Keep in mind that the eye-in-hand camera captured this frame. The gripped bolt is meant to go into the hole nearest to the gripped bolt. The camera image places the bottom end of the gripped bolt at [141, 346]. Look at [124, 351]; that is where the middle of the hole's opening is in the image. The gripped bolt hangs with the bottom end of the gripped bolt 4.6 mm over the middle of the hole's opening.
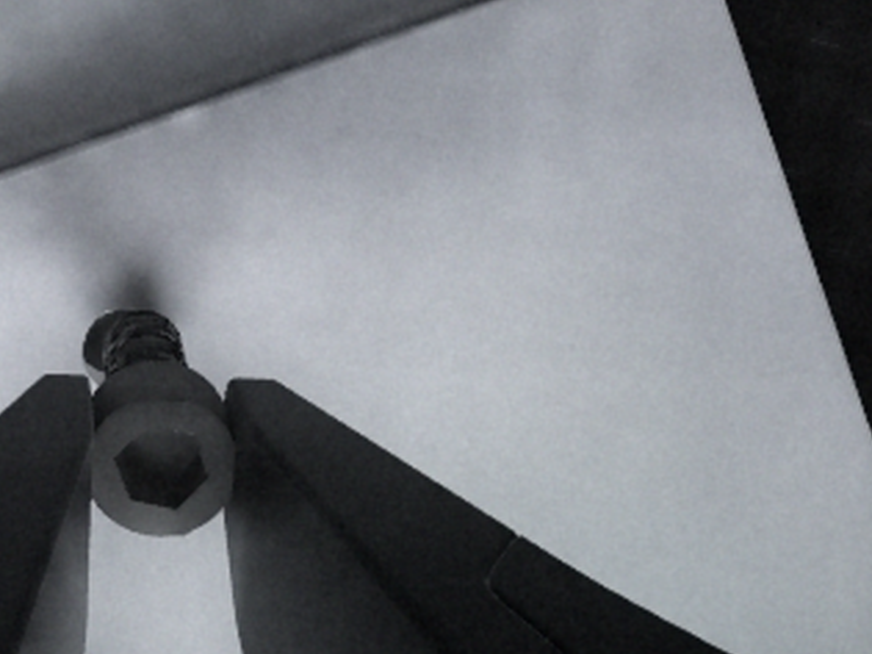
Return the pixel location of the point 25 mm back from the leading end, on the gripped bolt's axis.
[159, 450]
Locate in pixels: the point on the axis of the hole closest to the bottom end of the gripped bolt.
[129, 357]
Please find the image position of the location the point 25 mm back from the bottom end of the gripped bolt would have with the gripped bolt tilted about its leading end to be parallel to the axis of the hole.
[177, 385]
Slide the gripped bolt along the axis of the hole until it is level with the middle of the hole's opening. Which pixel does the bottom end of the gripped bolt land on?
[136, 340]
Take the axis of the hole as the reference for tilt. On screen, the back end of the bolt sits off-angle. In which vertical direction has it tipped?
Down
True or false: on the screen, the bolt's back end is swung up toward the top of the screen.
False
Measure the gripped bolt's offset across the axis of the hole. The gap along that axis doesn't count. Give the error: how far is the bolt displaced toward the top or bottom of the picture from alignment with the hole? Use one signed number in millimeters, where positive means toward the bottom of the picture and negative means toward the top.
-1.1 mm
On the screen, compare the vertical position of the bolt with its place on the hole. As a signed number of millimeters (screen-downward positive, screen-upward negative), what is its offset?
-1.1 mm
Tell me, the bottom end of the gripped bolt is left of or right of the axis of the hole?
right
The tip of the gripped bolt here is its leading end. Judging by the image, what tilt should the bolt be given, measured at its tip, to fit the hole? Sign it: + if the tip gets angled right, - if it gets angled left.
-3°
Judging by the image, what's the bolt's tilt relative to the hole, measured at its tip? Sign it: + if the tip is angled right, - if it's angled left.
3°
